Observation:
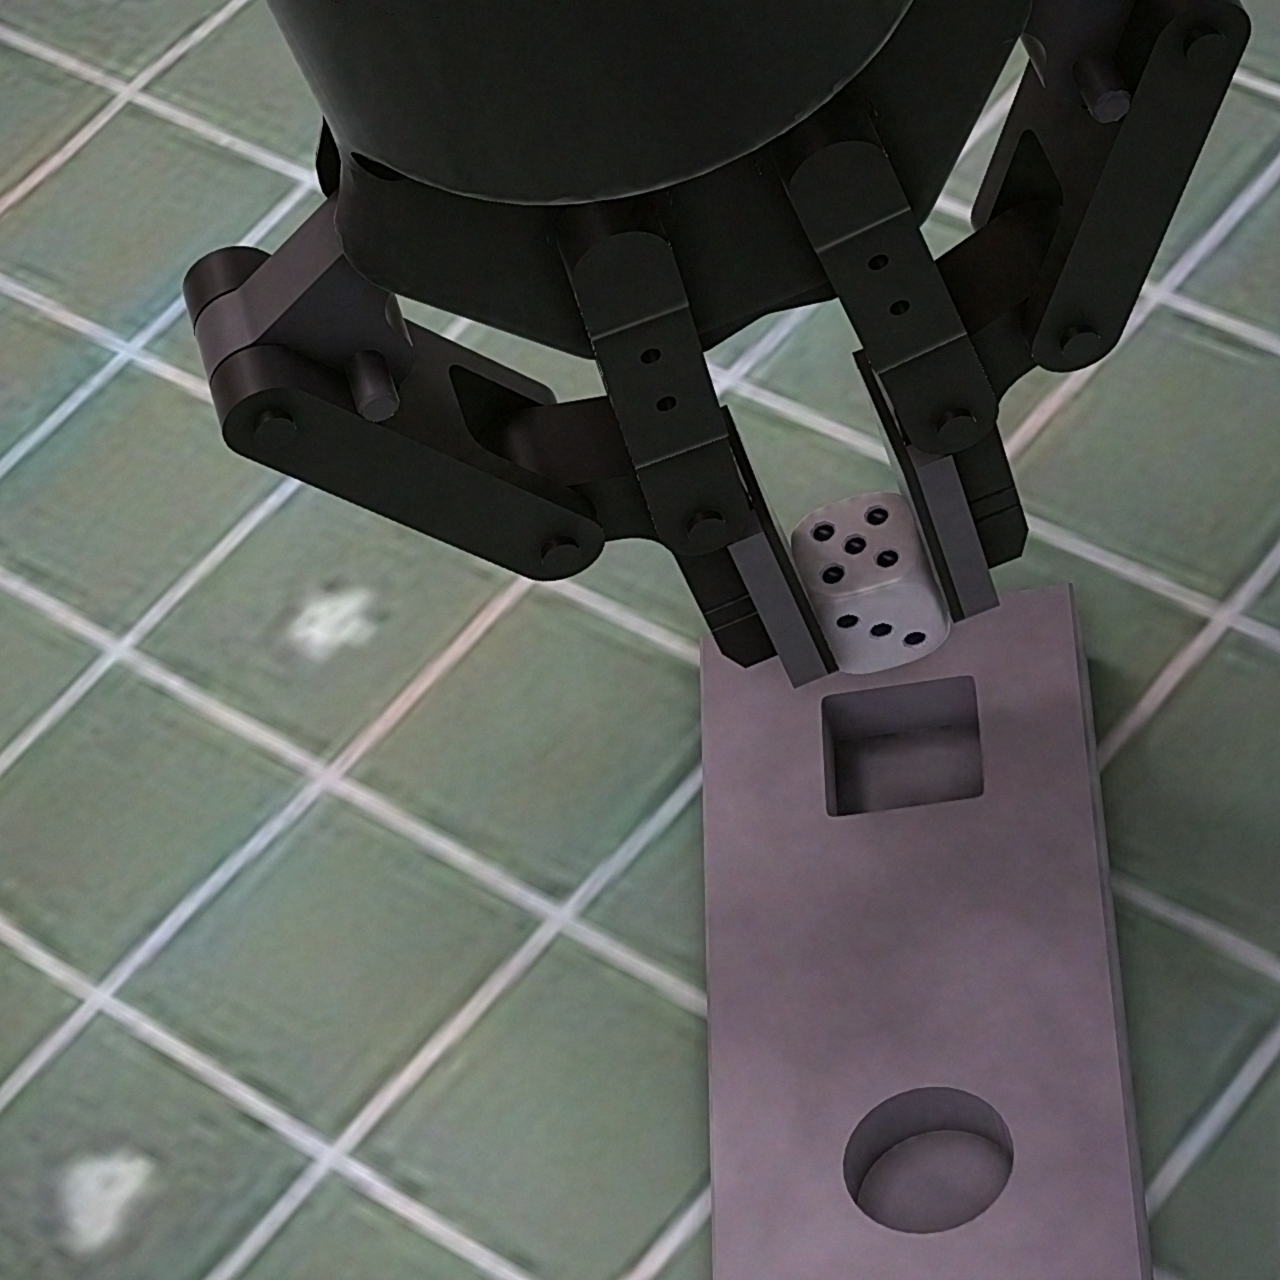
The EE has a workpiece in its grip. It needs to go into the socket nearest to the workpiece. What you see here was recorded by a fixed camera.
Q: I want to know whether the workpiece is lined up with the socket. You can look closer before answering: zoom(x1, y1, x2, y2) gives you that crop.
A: zoom(710, 460, 1120, 870)
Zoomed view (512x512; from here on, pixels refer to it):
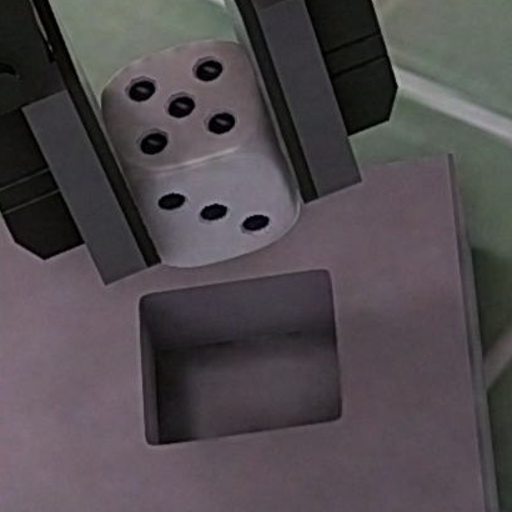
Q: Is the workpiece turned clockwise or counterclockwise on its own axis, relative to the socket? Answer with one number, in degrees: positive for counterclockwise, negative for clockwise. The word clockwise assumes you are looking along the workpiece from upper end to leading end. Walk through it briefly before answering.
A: Across its leading end, its midline runs from (144, 223) to (295, 178)
Matched to the socket, that would run from (142, 216) to (296, 185)
So it's rolled about 7° counterclockwise
=> 7
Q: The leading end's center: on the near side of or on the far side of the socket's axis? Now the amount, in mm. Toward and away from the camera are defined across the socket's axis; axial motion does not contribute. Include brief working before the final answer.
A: Leading end at (219, 200), socket at (238, 356)
Gap along the axis ≈ 22.3 mm
Pushed straight in, it lands at (252, 327)
Its miss has a component of 25.0 px to the far side
Scale that way ≈ 6.77 px/mm
Offset = 25.0 / 6.77 = 3.7 mm
=> far side, 3.7 mm
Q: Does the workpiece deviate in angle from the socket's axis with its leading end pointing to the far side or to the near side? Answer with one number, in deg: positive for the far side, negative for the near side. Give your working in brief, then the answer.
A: If it were straight, the workpiece would be seen about 42° from end-on
It's seen about 39° from end-on
Its upper end leans 42 - 39 = 3° to the near side, so its leading end points to the far side
=> 3
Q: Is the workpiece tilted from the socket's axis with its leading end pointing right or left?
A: right
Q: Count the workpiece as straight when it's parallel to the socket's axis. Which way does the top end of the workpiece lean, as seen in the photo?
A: Left
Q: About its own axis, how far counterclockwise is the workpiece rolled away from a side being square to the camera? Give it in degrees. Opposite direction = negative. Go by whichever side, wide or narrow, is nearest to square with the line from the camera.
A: -7
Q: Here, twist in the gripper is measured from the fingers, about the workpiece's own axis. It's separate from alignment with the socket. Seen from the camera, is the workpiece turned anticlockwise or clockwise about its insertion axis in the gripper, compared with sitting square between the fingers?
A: Clockwise
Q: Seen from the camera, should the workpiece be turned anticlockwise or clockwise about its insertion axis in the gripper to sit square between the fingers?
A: Anticlockwise
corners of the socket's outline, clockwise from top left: (137, 294), (330, 267), (343, 420), (145, 447)
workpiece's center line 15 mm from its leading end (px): (186, 119)
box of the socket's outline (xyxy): [137, 267, 343, 447]
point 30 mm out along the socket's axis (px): (194, 185)
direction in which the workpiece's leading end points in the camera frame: [0.29, 0.58, 0.76]
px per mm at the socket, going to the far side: 6.8
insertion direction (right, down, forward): [0.21, 0.64, 0.74]
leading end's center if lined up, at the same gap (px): (205, 230)
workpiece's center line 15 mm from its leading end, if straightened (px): (196, 111)
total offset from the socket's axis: 4.3 mm
